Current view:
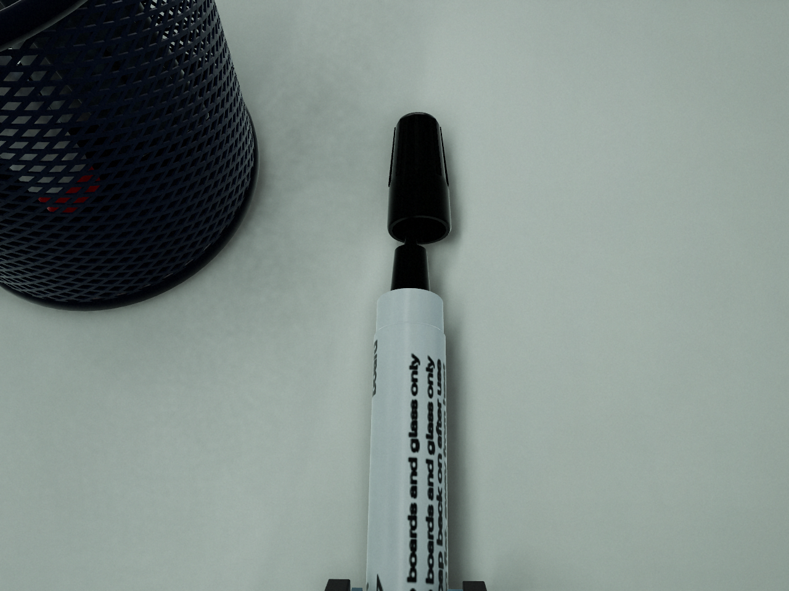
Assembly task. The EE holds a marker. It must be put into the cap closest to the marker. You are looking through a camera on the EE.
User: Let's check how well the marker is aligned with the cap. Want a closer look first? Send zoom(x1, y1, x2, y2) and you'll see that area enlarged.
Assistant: zoom(320, 190, 490, 360)
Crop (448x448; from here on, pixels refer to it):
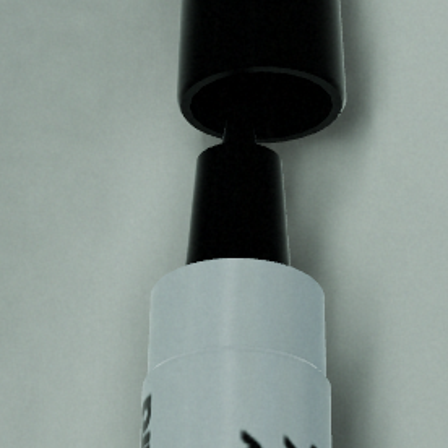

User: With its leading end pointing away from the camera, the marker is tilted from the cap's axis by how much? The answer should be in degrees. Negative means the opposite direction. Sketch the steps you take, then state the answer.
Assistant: If it were straight, the marker would be seen about 62° from end-on
It's seen about 58° from end-on
Its back end leans 62 - 58 = 4° towards the camera, so its leading end points away from the camera
=> 4

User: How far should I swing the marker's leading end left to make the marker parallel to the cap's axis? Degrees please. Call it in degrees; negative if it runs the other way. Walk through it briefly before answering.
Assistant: Leading end at (239, 108)
30 mm back along its center line: (236, 400)
If it were straight, that would be at (242, 408)
The difference has a component of 5.8 px left
At about 11.34 px/mm, that's 5.8 / 11.34 = 0.5 mm
Its back end leans asin(0.5 / 30) = 1° that way, so its leading end points right
=> 1

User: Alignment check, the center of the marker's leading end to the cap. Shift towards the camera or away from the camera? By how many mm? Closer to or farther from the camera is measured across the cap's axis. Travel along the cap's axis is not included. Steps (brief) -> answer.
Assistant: Leading end at (239, 108), cap at (261, 106)
Gap along the axis ≈ 1.5 mm
Pushed straight in, it lands at (239, 94)
Its miss has a component of 12.1 px towards the camera
Scale that way ≈ 5.03 px/mm
Offset = 12.1 / 5.03 = 2.4 mm
=> 2.4 mm away

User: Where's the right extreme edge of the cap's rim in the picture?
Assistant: (332, 105)

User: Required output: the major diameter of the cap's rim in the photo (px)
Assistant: 140

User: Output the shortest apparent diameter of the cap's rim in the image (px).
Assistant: 66

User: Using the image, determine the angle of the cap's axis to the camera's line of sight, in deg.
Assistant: 62

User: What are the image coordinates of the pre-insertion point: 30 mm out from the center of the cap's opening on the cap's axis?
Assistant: (265, 401)

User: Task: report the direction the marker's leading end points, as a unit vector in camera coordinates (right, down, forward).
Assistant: [0.02, -0.89, 0.46]

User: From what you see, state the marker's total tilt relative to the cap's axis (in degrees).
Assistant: 4

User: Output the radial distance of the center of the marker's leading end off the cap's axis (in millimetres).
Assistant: 3.2
